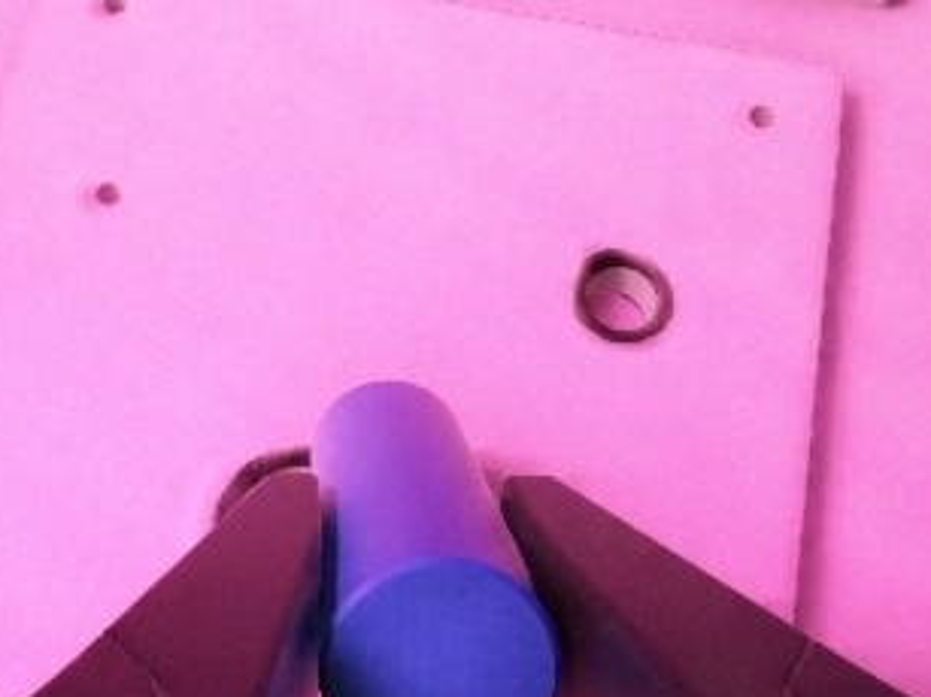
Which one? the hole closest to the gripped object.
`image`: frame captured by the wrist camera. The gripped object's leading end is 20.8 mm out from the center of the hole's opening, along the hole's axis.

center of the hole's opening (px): (302, 536)
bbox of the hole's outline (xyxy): [230, 465, 374, 610]
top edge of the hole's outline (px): (302, 464)
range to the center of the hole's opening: 15.4 cm
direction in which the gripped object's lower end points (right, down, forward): [-0.02, -0.15, 0.99]
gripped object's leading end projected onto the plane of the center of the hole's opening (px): (389, 498)
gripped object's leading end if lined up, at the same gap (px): (288, 498)

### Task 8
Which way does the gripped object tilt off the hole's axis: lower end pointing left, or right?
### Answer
left

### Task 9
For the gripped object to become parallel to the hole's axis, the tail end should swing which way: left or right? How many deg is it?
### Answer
left, 4°

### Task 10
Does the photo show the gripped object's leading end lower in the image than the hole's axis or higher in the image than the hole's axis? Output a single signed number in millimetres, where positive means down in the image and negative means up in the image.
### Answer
-4.4

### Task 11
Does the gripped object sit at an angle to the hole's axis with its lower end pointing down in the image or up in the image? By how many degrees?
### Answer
up, 31°

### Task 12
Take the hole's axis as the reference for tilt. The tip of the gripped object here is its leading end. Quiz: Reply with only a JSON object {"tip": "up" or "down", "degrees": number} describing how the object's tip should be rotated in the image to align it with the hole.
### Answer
{"tip": "down", "degrees": 31}
